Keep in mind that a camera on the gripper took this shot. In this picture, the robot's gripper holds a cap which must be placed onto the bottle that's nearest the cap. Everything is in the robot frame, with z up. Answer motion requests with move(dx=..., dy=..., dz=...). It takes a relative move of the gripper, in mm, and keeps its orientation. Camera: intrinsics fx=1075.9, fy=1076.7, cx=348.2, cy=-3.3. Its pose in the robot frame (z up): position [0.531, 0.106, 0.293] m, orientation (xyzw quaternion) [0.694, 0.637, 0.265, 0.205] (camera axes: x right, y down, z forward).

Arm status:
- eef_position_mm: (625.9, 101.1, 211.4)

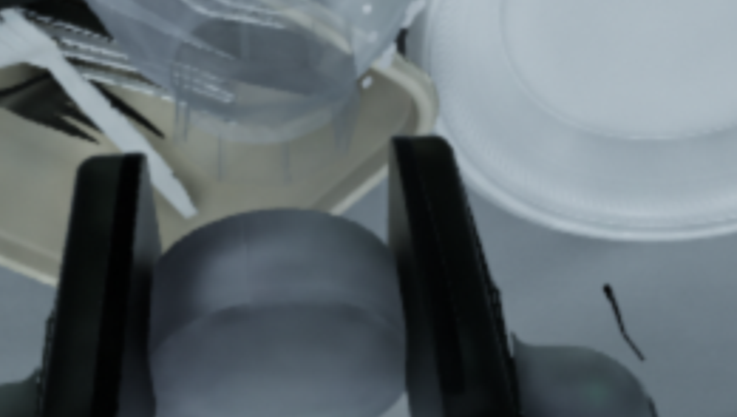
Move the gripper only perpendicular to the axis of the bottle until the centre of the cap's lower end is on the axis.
move(dx=-5.2, dy=0.6, dz=0.0)
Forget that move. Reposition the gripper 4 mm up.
move(dx=0.0, dy=0.0, dz=4.0)
